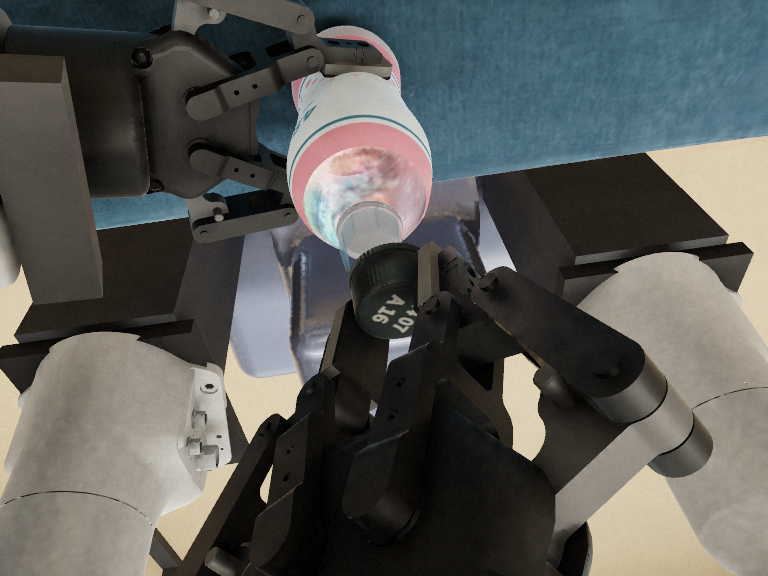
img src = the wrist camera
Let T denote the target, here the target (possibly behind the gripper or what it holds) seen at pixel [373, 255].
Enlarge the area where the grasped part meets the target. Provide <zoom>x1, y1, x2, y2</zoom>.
<zoom>280, 170, 460, 350</zoom>
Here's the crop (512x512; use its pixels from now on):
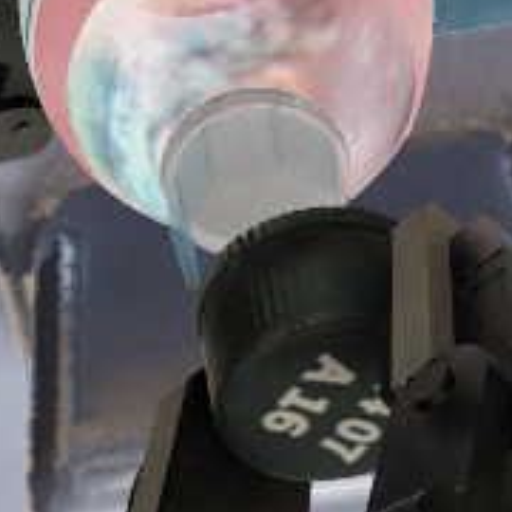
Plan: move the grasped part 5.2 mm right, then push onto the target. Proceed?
No. That move goes the wrong way. Swing the grasped part's tail end 6° towards the camera, pivoting on its leading end. Move the grasped part 5.2 mm left. Then push it straight on.
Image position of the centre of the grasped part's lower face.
[316, 297]
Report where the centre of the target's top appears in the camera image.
[266, 242]
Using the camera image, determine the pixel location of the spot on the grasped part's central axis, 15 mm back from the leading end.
[335, 384]
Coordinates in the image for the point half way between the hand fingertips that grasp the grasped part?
[344, 377]
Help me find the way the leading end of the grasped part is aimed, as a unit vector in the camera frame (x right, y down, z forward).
[-0.15, -0.72, 0.68]
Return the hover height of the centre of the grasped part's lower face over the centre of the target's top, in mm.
13.8 mm
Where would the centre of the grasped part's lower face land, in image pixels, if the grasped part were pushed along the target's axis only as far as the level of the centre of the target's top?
[304, 233]
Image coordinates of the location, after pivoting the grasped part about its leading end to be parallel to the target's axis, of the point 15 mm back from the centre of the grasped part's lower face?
[331, 375]
